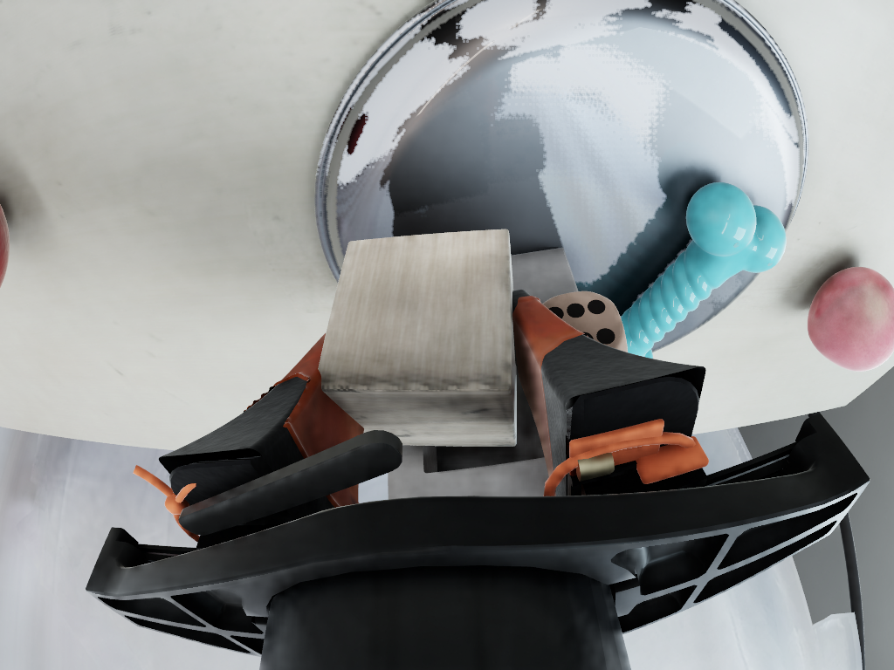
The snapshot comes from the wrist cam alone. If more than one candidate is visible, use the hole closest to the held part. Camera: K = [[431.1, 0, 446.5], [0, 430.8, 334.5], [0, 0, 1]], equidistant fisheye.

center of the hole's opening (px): [492, 393]
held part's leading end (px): [447, 379]
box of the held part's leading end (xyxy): [373, 318, 516, 446]
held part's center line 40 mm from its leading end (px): [422, 318]
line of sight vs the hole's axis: 27 degrees
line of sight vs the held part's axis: 26 degrees
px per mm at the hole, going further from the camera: 2.5
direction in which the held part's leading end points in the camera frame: [0.17, 0.50, 0.85]
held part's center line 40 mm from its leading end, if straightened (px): [421, 309]
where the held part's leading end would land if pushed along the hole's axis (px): [449, 385]
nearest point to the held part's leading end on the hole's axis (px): [491, 388]

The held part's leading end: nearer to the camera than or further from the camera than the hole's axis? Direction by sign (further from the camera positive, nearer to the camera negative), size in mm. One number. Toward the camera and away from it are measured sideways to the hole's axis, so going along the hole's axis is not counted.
8

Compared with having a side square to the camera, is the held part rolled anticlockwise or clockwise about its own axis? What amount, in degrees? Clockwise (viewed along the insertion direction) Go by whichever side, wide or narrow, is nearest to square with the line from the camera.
clockwise, 24 degrees

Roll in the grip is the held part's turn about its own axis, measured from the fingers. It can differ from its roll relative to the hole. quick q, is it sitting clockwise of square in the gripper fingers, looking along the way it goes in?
yes

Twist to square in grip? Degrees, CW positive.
-11°

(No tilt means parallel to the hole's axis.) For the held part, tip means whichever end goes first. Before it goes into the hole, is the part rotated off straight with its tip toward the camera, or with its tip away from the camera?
It's rotated with its tip away from the camera.

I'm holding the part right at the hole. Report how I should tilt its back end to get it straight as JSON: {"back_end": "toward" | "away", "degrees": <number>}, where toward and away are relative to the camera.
{"back_end": "away", "degrees": 4}

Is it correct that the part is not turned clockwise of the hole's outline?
No
